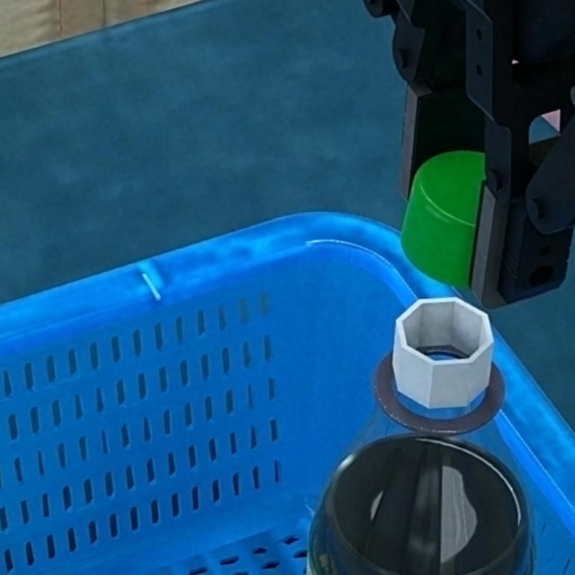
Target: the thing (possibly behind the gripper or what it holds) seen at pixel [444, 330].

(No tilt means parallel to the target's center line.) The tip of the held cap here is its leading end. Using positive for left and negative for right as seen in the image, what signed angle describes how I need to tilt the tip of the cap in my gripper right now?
-7°
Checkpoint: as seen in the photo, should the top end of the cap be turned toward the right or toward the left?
left
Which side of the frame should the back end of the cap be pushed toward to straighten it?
Left
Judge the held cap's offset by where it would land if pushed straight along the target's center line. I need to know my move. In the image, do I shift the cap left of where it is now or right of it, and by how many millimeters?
Left of it, 2.2 mm
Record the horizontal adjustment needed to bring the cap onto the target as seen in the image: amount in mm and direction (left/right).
2.2 mm left
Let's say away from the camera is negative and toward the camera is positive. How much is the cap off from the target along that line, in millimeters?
+5.2 mm
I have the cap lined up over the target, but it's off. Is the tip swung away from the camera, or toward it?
Toward the camera.
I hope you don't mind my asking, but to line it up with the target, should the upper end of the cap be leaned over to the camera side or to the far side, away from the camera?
Camera side
